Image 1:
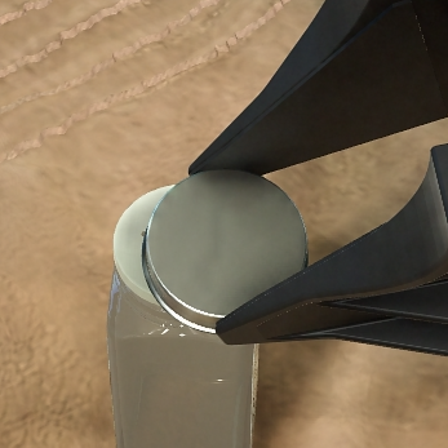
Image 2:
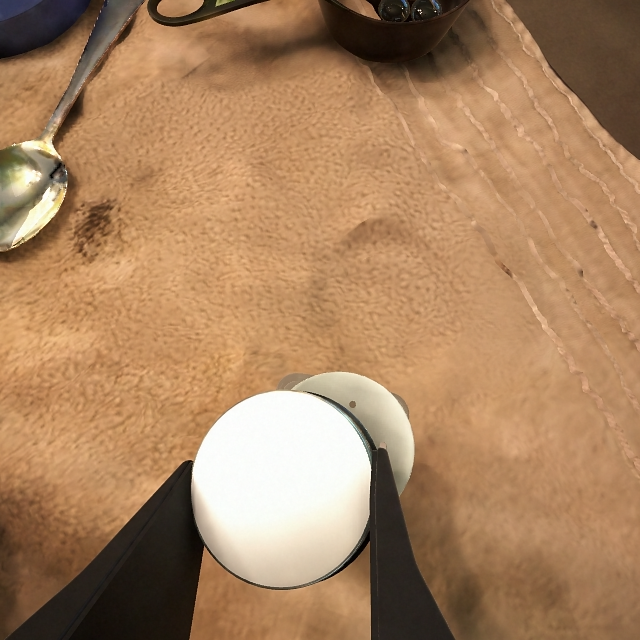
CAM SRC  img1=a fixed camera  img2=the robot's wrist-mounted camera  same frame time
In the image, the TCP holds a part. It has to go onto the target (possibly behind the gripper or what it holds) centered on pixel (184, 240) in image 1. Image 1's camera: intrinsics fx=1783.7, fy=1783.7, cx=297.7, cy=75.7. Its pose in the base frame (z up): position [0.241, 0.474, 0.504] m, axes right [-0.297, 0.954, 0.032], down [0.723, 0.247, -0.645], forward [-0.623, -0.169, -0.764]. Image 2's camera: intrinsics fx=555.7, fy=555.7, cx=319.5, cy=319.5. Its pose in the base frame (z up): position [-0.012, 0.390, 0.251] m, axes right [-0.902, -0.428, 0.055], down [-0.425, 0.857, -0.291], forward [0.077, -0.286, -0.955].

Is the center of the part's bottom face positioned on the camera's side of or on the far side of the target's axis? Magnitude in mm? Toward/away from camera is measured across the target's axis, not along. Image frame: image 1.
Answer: Camera's side, 12 mm
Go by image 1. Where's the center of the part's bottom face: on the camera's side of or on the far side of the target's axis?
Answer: Camera's side
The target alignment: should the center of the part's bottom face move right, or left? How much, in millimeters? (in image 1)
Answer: Left, 11 mm
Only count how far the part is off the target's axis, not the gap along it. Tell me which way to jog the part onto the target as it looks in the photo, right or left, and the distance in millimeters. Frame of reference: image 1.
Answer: Left, 11 millimeters
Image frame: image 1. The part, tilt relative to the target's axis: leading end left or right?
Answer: Left
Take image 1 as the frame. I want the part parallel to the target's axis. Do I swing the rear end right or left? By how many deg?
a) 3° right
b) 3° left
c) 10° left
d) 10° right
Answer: b
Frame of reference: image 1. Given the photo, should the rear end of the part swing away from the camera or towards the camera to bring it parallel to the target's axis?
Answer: Away
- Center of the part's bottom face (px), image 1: (225, 256)
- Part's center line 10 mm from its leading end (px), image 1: (227, 242)
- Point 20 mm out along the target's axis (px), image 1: (183, 196)
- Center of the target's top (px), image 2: (340, 445)
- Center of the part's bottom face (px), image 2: (290, 484)
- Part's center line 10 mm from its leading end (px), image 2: (279, 485)
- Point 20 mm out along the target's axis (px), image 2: (348, 438)
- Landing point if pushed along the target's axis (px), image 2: (290, 484)
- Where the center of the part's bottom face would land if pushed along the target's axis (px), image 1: (225, 275)
